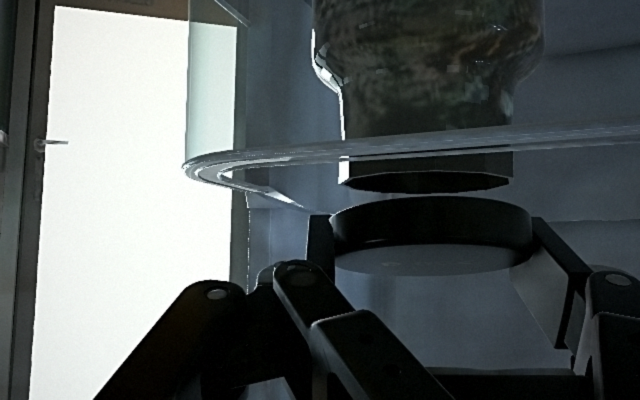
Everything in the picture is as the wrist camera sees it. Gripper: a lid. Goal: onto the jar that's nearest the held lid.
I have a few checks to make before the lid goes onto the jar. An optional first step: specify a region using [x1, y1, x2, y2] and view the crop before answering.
[310, 30, 600, 320]
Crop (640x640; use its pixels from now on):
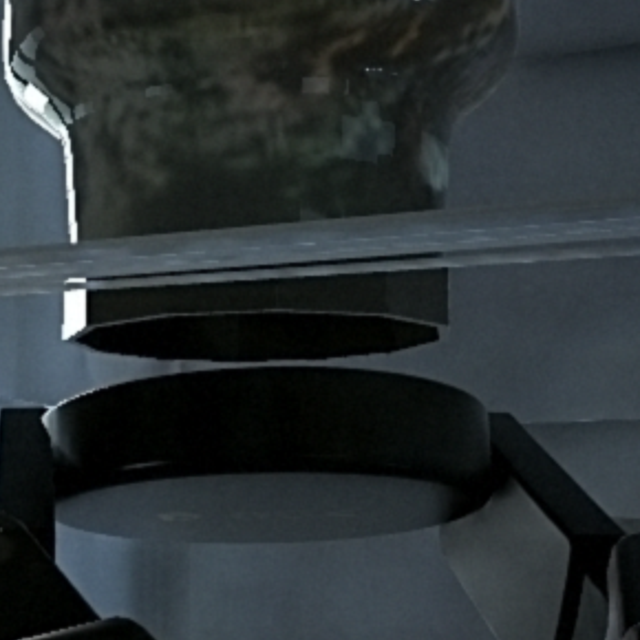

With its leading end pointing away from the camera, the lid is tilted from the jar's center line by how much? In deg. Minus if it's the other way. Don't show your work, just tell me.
10

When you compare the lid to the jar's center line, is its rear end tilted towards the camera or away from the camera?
Towards

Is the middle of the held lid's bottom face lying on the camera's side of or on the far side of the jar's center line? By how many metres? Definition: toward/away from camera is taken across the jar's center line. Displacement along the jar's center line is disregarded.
Hard to tell from this view: somewhere between 0.0050 m to the camera's side and 0.0050 m to the far side. I'd look again from closer, or from another side.
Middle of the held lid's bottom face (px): (254, 426)
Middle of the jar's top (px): (254, 342)
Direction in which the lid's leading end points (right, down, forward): [0.01, -0.96, 0.28]
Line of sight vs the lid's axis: 77°
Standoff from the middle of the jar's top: 0.0118 m
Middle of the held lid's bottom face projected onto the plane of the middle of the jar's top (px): (254, 339)
